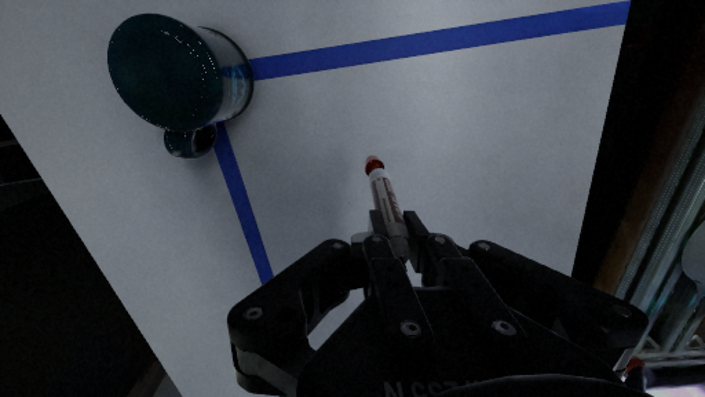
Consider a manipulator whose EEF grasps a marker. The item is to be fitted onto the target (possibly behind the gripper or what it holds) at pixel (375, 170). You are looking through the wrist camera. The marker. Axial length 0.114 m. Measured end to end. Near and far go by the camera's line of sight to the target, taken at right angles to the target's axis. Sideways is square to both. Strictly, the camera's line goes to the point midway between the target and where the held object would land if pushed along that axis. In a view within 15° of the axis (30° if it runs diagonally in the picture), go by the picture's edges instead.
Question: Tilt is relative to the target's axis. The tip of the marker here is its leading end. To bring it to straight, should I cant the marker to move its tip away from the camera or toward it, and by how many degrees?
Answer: Tip away from the camera, 5°
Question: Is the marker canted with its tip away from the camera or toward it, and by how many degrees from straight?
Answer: Tip toward the camera, 5°
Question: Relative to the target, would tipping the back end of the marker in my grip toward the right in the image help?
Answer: Yes
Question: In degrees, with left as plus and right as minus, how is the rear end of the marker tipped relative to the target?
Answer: +3°
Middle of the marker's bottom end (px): [378, 177]
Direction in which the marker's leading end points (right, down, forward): [-0.03, -0.49, 0.87]
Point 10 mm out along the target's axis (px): [376, 173]
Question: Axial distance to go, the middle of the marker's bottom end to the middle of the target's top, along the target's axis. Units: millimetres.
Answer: Hard to tell from this far: about 0 to 27 mm. A closer look would help.
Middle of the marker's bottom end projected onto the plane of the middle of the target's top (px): [375, 170]
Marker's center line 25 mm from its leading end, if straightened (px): [382, 188]
